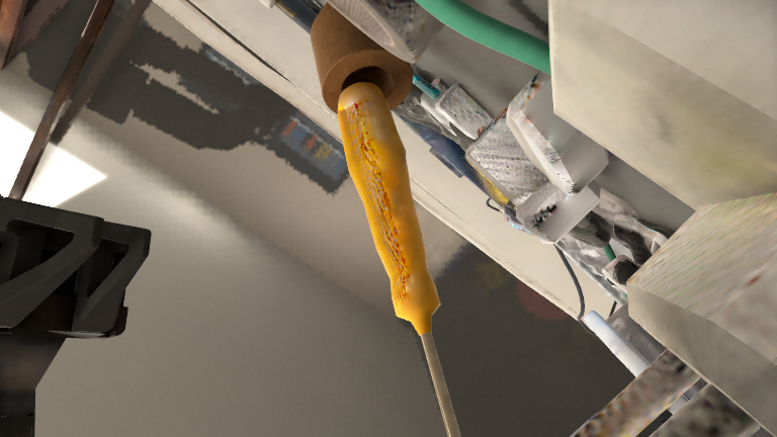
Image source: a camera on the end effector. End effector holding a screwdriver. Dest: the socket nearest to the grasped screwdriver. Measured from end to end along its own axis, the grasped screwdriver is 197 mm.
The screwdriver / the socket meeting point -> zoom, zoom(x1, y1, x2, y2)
zoom(230, 0, 450, 220)
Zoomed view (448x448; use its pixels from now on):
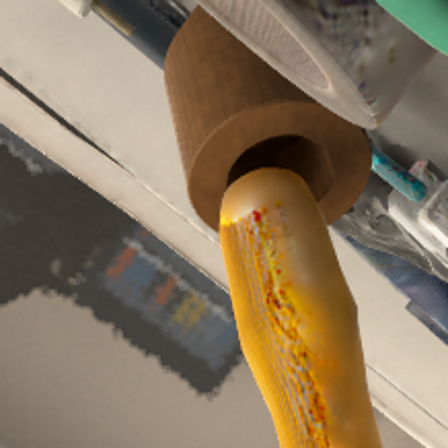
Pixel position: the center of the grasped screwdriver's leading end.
(262, 189)
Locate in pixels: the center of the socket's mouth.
(281, 179)
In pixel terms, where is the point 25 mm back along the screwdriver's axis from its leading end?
(288, 288)
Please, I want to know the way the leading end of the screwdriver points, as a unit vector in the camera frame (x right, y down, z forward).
[-0.23, -0.87, 0.43]
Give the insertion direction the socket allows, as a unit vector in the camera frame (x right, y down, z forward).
[-0.23, -0.86, 0.46]
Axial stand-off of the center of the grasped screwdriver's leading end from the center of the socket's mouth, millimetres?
1.6 mm
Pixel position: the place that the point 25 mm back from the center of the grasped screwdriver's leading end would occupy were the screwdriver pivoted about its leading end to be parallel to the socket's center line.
(288, 285)
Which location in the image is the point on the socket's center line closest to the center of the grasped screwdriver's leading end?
(283, 185)
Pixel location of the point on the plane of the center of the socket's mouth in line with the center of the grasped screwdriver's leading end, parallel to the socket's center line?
(260, 183)
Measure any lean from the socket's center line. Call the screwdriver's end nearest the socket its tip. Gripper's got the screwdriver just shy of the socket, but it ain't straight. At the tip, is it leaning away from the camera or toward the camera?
Toward
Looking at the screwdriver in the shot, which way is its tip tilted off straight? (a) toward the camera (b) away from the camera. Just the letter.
a
